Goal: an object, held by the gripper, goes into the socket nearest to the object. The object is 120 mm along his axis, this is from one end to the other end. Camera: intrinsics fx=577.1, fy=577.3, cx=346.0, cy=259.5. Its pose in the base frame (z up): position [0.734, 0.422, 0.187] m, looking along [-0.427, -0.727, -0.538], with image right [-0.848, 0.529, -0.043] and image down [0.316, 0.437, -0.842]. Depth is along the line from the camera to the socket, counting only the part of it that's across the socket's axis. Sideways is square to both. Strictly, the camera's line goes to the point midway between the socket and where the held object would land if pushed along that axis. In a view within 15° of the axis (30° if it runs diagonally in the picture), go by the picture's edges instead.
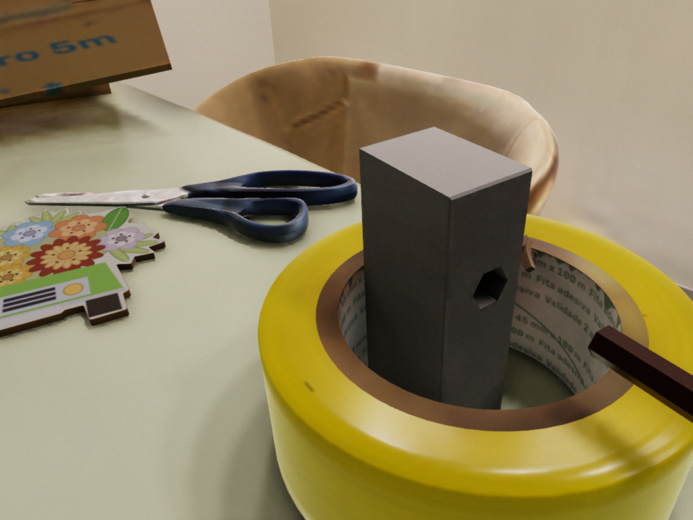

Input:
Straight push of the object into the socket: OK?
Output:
No. Shift the object 0.4 cm down in the image and 0.3 cm farther from the camera. Then slide it straight in.
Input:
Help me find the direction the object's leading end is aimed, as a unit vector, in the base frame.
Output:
[-0.01, -1.00, -0.02]
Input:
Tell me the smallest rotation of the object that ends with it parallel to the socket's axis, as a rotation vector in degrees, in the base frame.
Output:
[-1, 0, 1]
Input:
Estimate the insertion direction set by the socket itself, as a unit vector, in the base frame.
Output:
[0.00, -1.00, 0.00]
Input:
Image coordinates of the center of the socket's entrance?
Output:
(490, 287)
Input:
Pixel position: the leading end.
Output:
(599, 340)
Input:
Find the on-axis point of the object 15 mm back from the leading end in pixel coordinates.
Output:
(665, 381)
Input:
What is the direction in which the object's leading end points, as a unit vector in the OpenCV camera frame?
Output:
[-0.52, -0.43, 0.74]
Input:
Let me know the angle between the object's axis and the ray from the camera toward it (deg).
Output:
66°
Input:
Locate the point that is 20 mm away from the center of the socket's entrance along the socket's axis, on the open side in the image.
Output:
(551, 328)
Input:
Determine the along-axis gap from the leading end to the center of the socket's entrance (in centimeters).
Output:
3.2 cm
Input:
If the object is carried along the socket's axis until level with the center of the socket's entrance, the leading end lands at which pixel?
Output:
(491, 271)
